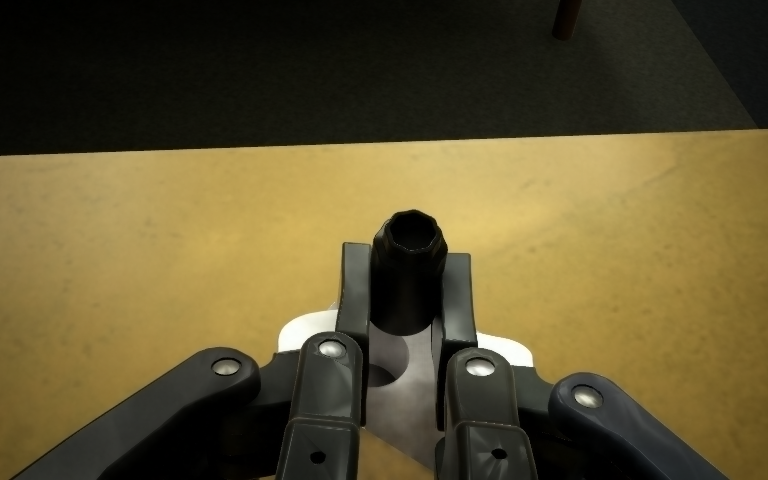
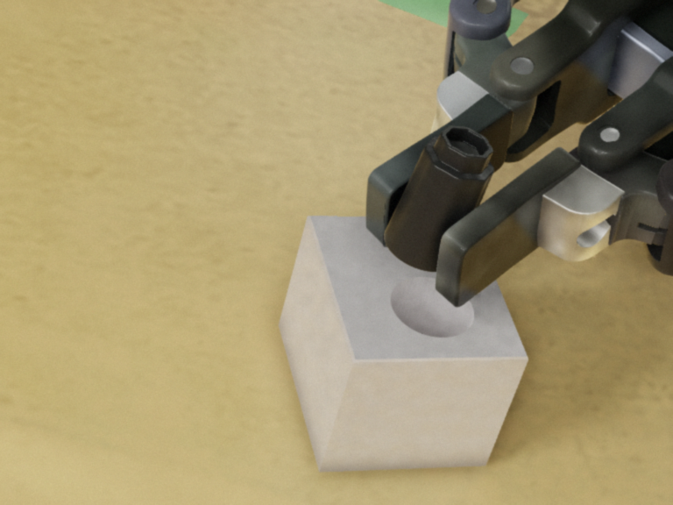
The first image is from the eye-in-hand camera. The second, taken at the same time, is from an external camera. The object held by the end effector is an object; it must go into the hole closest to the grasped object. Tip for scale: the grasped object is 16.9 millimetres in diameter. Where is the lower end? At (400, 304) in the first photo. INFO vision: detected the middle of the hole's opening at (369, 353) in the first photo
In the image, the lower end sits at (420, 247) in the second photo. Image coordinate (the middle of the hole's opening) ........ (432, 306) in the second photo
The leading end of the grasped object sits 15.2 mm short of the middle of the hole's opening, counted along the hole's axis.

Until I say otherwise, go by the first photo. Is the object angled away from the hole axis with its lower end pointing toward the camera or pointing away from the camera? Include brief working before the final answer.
Lower end at (400, 304)
20 mm back along its center line: (408, 256)
If it were straight, that would be at (410, 246)
The difference has a component of 9.4 px toward the camera
At about 3.41 px/mm, that's 9.4 / 3.41 = 2.8 mm
Its rear end leans asin(2.8 / 20) = 8° that way, so its lower end points away from the camera
Answer: Away
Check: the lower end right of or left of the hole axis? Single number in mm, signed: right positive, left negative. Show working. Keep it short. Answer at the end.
Lower end at (400, 304), hole at (369, 353)
Gap along the axis ≈ 15.2 mm
Pushed straight in, it lands at (393, 343)
Its miss has a component of 22.5 px right
Scale that way ≈ 4.12 px/mm
Offset = 22.5 / 4.12 = 5.5 mm
Answer: 5.5
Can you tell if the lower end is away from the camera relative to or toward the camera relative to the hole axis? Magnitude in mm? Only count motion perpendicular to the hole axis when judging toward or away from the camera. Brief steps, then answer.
The first photo: lower end at (400, 304), hole at (369, 353)
The second photo: lower end at (420, 247), hole at (432, 306)
Let g be the gap along the axis, d the offset away from the first photo's camera, and s the offset to the right in the first photo
s ≈ 5.5 mm
In the first photo it looks 12.1 mm out along the axis: 0.59 g + 0.81 d - 0.02 s = 12.1
In the second photo it looks 11.4 mm out along the axis: 0.75 g - 0.53 d + 0.39 s = 11.4
Solving: g = 15.2 mm, d = 4.0 mm
Answer: Away, 4.0 mm
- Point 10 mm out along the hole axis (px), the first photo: (373, 328)
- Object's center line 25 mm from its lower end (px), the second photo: (460, 157)
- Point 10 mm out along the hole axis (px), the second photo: (443, 274)
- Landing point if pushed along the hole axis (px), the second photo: (403, 296)
